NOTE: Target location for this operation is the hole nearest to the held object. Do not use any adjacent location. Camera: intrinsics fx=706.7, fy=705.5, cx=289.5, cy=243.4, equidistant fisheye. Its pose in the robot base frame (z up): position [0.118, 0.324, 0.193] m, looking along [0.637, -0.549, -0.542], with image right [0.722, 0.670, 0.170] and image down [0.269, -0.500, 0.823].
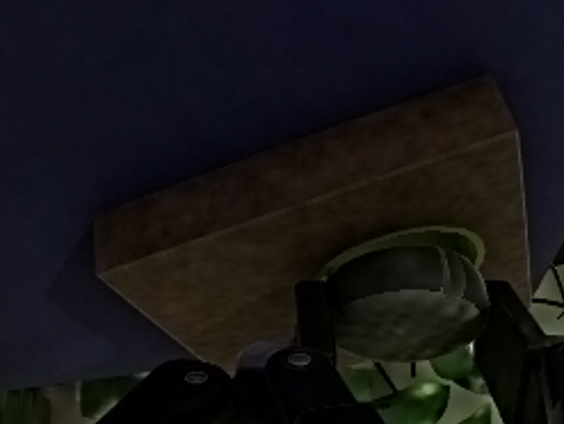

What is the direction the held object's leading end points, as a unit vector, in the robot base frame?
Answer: [0.18, 0.05, -0.98]
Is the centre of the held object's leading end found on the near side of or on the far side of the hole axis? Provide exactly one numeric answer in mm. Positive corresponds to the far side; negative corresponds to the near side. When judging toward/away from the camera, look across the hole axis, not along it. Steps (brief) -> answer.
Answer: Leading end at (400, 280), hole at (398, 275)
Gap along the axis ≈ 4.0 mm
Pushed straight in, it lands at (396, 267)
Its miss has a component of 8.3 px to the near side
Scale that way ≈ 1.9 px/mm
Offset = 8.3 / 1.9 = 4.4 mm
So: -4.4
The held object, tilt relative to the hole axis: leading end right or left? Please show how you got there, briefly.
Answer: Leading end at (400, 280)
10 mm back along its center line: (404, 315)
If it were straight, that would be at (410, 316)
The difference has a component of 5.9 px left
At about 4.18 px/mm, that's 5.9 / 4.18 = 1.4 mm
Its back end leans asin(1.4 / 10) = 8° that way, so its leading end points right
So: right
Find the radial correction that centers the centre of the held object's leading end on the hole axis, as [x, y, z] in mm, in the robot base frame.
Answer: [3.8, -2.2, 0.0]
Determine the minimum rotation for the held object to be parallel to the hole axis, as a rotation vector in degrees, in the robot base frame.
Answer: [-3, 10, 0]
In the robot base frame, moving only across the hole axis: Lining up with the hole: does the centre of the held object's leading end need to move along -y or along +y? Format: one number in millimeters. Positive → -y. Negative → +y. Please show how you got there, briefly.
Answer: Move right ≈ 0.1 mm, along [0.52, 0.85, 0.00]
Move to the far side ≈ 4.4 mm, along [0.85, -0.52, 0.00]
y: 0.1 × 0.85 + 4.4 × -0.52 = -2.2 mm
So: +2.2
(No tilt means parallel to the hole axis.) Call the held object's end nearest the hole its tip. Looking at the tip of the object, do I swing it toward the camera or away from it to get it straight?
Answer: Toward
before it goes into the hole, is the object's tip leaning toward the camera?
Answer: no
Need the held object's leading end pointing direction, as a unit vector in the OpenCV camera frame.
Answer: [0.00, -0.79, 0.62]
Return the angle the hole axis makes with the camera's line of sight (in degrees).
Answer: 62 degrees
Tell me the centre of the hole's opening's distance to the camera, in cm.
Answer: 18.0 cm
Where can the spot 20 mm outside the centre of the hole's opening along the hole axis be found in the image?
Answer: (418, 345)
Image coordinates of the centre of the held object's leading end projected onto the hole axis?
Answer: (402, 288)
